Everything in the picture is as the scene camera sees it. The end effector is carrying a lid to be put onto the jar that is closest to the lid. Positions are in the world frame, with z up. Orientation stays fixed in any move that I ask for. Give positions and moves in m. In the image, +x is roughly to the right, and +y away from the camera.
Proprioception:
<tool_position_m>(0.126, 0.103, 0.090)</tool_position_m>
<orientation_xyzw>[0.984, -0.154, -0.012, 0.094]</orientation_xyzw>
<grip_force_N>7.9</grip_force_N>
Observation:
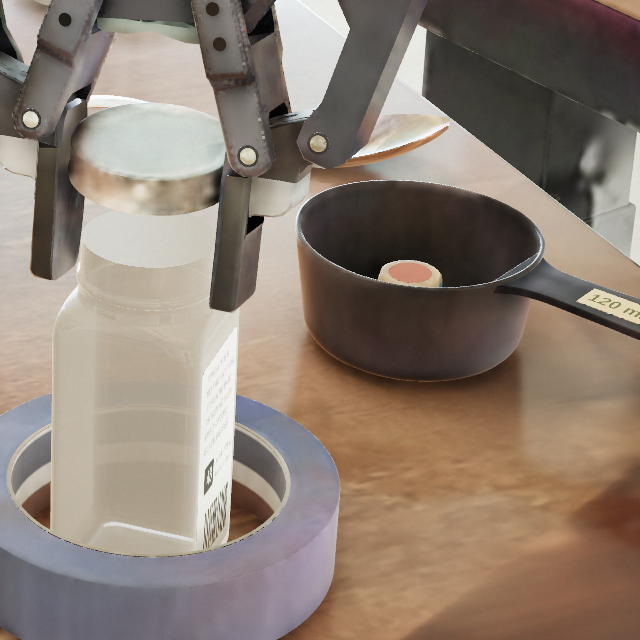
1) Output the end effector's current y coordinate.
0.103
